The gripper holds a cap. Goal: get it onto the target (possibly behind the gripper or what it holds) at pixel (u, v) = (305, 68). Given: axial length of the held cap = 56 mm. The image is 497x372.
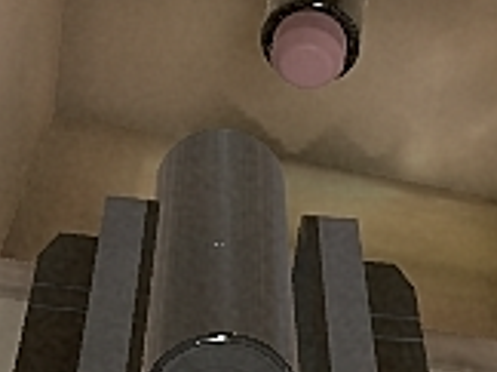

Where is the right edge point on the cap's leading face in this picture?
(283, 197)
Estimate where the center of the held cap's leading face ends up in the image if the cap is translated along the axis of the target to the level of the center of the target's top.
(245, 74)
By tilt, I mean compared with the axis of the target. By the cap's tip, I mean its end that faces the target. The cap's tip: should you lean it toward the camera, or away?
toward
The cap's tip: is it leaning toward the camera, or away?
away
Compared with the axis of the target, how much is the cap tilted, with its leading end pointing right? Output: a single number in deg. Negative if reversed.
-6
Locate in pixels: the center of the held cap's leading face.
(220, 187)
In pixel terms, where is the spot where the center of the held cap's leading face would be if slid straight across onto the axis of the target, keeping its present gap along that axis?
(286, 181)
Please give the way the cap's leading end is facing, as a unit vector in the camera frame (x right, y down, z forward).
[-0.05, -0.36, 0.93]
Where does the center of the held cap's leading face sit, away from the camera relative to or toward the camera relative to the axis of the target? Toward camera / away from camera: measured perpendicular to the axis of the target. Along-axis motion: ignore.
away
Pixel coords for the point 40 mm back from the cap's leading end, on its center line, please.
(220, 330)
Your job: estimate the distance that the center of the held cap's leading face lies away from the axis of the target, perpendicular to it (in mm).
9.7 mm
